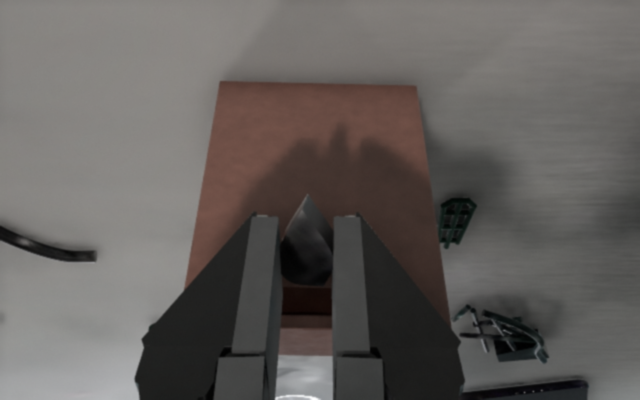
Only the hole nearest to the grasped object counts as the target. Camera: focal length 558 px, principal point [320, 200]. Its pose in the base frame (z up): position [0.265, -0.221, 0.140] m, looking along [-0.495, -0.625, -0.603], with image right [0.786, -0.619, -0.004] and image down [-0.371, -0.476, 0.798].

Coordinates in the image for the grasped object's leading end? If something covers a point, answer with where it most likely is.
[306, 277]

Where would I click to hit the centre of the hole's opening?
[304, 301]

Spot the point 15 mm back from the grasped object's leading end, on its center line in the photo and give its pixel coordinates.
[307, 234]

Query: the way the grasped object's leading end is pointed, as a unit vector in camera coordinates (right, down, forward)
[-0.03, 0.76, 0.65]

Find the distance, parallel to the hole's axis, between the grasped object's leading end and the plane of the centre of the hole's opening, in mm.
12.0 mm

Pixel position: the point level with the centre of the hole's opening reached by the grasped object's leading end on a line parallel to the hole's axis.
[306, 299]

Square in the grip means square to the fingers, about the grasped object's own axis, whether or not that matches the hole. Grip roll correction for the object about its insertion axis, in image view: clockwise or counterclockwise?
counterclockwise

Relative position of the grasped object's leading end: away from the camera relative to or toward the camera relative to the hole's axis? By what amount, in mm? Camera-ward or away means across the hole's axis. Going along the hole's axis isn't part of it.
Away, 0.4 mm

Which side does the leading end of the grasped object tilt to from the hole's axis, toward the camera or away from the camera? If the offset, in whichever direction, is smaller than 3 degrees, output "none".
Toward

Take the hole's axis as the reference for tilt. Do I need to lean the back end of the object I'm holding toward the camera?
Yes.

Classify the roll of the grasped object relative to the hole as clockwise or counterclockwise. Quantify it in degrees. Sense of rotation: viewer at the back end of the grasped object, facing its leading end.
Clockwise, 12 degrees

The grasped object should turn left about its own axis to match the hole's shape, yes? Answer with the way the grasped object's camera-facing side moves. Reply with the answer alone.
No

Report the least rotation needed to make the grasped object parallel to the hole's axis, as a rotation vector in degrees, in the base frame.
[10, -8, 0]

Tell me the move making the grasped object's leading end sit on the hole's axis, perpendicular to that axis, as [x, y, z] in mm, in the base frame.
[-0.3, 0.3, 0.4]

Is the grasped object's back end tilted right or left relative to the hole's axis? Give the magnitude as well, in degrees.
0 degrees

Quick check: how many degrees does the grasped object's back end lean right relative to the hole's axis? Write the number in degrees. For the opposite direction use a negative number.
0

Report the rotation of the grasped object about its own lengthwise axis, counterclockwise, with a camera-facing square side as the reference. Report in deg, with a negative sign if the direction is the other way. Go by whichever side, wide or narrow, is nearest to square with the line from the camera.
-12

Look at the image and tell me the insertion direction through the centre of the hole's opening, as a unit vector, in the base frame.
[-0.64, -0.77, 0.00]
